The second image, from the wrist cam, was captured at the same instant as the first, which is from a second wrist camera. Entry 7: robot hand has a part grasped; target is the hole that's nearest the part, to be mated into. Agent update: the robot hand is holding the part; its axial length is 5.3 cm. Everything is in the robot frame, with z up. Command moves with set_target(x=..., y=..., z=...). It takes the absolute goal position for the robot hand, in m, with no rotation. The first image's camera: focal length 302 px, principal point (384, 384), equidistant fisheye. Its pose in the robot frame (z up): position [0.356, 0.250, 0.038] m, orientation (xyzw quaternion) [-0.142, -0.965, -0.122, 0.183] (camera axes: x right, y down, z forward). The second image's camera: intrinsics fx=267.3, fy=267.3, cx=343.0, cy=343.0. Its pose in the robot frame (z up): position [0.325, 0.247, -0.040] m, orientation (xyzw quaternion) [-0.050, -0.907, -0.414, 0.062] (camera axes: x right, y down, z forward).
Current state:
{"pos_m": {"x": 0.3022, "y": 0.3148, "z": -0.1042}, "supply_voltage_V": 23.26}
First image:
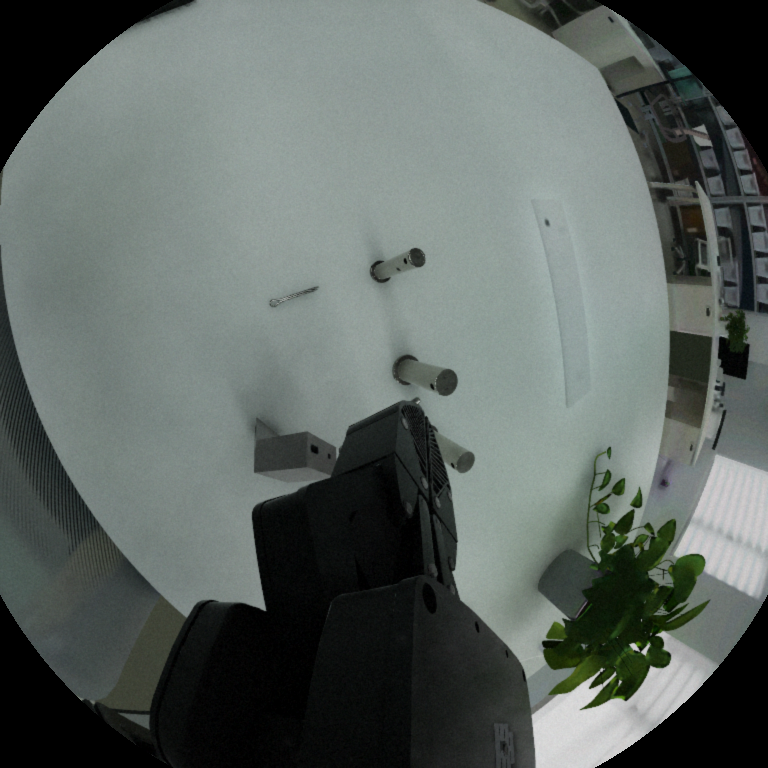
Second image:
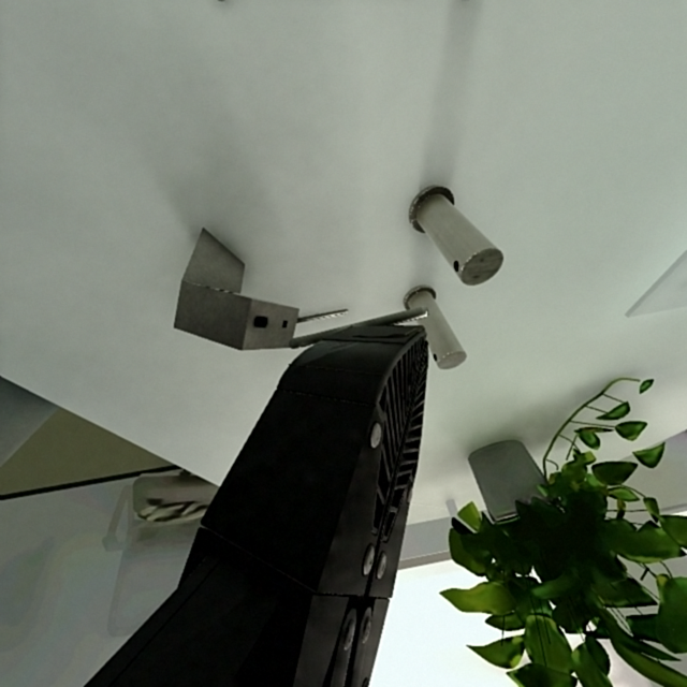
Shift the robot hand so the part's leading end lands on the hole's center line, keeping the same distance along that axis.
set_target(x=0.2993, y=0.3127, z=-0.1089)

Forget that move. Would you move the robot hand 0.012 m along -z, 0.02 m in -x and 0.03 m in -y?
set_target(x=0.2822, y=0.2848, z=-0.1162)
